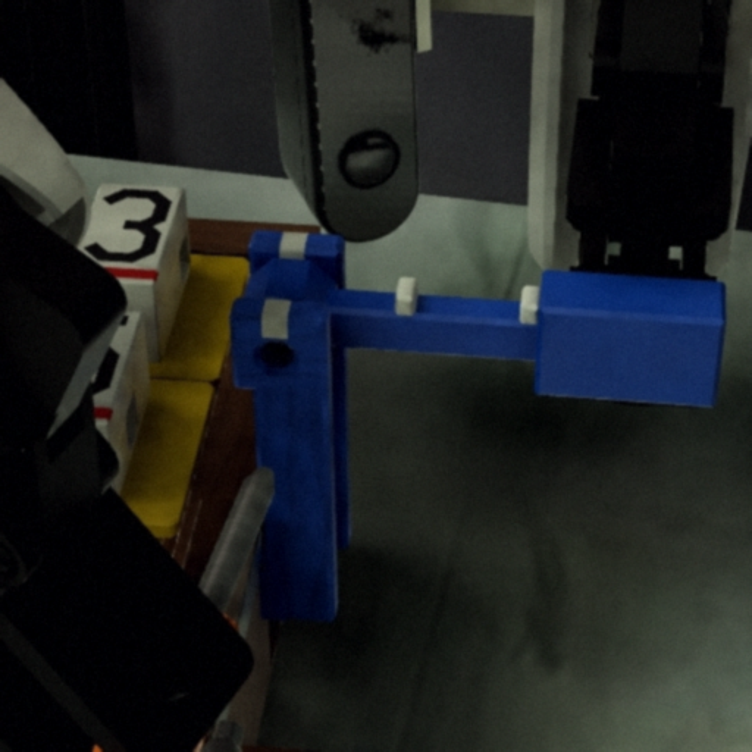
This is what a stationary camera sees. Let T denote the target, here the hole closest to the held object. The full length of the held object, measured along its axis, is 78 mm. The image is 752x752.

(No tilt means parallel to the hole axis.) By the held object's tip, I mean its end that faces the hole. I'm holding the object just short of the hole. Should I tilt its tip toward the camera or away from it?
Away from the camera.

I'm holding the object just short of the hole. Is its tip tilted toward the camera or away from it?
Toward the camera.

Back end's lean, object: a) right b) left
b

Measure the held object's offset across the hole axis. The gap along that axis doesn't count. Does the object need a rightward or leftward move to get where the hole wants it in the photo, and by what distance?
Leftward, 3.3 mm

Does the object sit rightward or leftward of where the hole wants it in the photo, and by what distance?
Rightward, 3.3 mm

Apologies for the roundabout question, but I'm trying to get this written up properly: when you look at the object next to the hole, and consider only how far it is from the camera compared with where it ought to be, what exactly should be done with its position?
Move it farther from the camera

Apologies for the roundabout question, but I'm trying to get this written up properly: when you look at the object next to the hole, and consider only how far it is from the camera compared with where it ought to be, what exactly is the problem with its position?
It's too close to the camera

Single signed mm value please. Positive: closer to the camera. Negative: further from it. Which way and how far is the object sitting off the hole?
2.1
